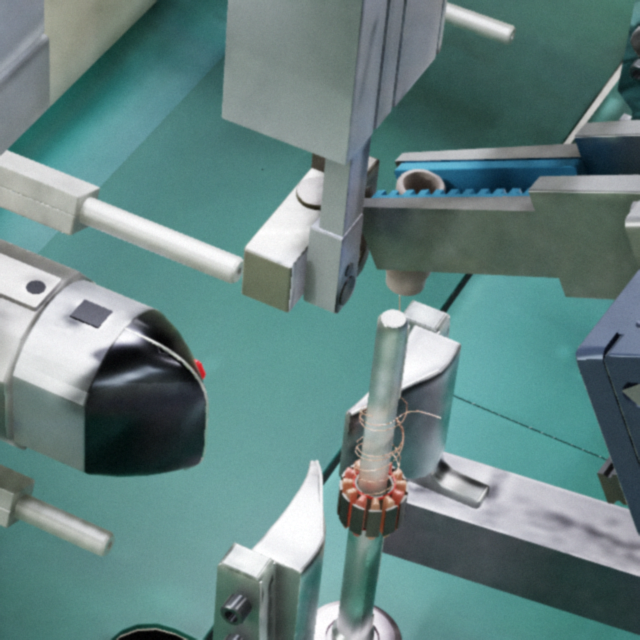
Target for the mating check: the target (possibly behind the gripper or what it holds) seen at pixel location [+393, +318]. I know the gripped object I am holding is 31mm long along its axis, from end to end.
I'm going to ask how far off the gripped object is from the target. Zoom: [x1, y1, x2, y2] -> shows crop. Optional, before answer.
[340, 250, 450, 360]
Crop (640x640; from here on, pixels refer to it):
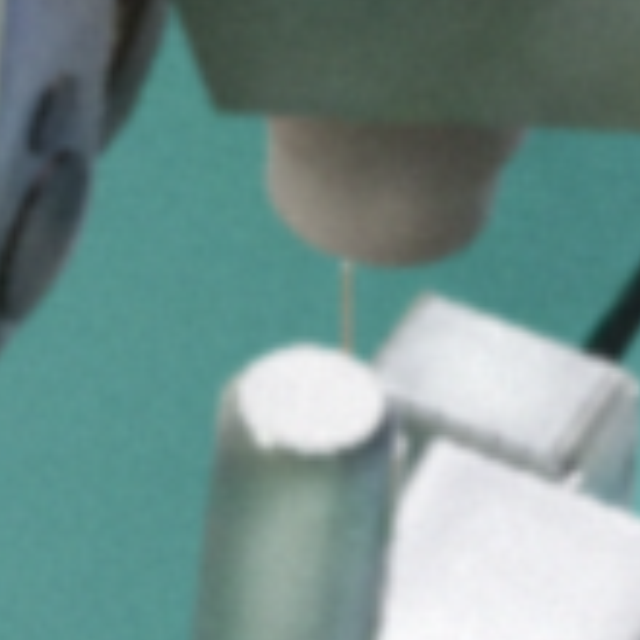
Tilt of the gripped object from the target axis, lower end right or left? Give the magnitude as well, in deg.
Left, 1 deg
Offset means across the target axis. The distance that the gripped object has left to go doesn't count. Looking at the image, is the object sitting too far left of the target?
No
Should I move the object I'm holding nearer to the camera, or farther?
I should move it farther.
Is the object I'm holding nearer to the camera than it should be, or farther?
It's nearer than it should be.
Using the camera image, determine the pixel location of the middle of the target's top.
[311, 396]
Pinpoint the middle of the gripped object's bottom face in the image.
[380, 186]
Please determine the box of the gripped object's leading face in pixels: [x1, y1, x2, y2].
[264, 105, 496, 269]
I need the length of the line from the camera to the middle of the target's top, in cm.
55.0 cm
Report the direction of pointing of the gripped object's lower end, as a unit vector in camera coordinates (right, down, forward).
[-0.09, 0.70, 0.71]
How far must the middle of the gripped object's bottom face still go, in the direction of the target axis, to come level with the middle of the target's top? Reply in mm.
12.5 mm
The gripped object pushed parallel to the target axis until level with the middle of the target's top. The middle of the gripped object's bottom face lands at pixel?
[350, 414]
